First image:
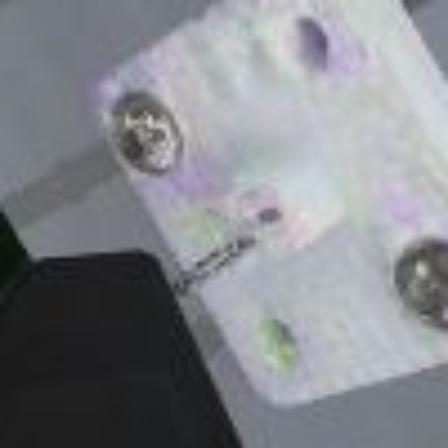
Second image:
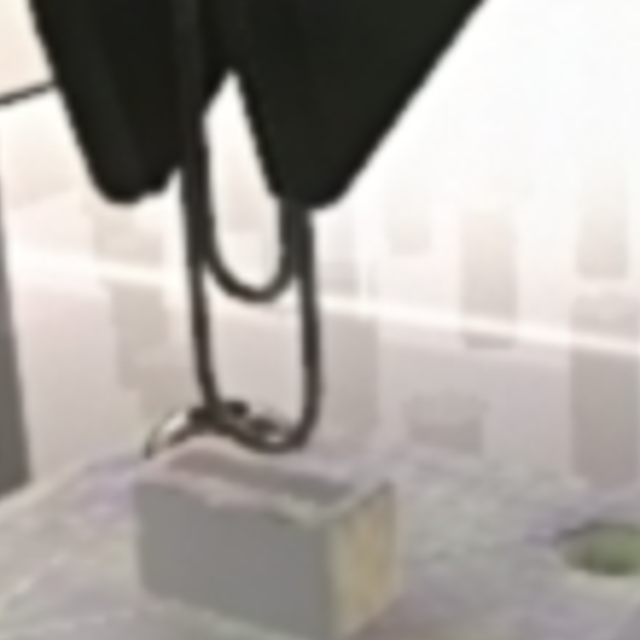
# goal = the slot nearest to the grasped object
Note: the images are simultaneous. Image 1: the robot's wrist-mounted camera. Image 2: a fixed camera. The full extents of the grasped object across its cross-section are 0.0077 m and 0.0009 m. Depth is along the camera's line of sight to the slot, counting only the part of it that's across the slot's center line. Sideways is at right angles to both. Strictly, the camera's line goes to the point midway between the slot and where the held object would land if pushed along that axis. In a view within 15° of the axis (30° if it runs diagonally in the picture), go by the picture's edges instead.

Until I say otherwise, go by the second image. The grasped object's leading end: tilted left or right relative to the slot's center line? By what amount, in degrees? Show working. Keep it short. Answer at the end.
Leading end at [263, 454]
10 mm back along its center line: [248, 259]
If it were straight, that would be at [249, 259]
The difference has a component of 1.5 px left
At about 21.36 px/mm, that's 1.5 / 21.36 = 0.1 mm
Its back end leans asin(0.1 / 10) = 1° that way, so its leading end points right
=> Right, 1°
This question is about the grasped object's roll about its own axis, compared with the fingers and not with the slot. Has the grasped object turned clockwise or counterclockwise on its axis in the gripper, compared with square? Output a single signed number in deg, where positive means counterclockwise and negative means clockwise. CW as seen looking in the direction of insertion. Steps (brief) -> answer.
Across its leading end, its midline runs from [218, 443] to [309, 466]
Square in the fingers, that would run from [209, 449] to [318, 459]
So it's rolled about 17° clockwise
=> -17
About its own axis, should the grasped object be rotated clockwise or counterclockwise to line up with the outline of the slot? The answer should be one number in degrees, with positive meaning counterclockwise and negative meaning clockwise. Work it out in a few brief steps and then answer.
Across its leading end, its midline runs from [218, 443] to [309, 466]
Matched to the slot, that would run from [216, 444] to [311, 465]
So it's rolled about 3° clockwise
=> 3
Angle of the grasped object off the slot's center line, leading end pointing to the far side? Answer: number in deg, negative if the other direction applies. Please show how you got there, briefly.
If it were straight, the grasped object would be seen about 67° from end-on
It's seen about 67° from end-on
Its back end leans 67 - 67 = 0°
=> 0
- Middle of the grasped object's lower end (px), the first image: [246, 241]
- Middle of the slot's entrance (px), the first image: [248, 230]
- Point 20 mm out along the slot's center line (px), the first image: [96, 336]
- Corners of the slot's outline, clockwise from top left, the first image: [211, 234], [274, 205], [287, 227], [223, 254]
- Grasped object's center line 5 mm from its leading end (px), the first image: [211, 265]
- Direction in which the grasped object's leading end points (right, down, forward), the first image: [0.61, -0.37, 0.70]
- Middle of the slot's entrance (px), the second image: [257, 476]
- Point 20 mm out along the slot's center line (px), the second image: [228, 69]
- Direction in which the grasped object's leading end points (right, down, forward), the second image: [0.11, 0.93, 0.35]
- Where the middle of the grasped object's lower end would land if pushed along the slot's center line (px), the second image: [264, 471]
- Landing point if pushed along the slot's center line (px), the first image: [252, 236]
